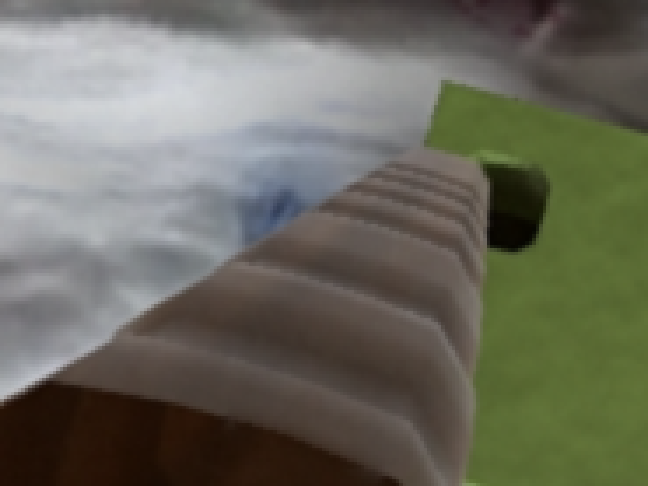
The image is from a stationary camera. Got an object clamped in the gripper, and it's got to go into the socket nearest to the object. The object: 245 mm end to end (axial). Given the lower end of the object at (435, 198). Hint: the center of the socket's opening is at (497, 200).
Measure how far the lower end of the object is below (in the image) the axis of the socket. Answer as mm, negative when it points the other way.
2.4

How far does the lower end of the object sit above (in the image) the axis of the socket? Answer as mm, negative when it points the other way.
-2.4

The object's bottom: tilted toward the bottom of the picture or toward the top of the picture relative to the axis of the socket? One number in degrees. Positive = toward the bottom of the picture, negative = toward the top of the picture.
-15

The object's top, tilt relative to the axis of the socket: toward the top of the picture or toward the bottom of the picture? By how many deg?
down, 15°
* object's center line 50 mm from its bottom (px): (376, 303)
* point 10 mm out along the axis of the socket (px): (495, 177)

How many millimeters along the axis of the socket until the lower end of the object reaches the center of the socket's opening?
Unclear from nearly end-on: probably 9 to 21 mm. A look from the side would help.
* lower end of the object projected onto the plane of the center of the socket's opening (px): (446, 231)
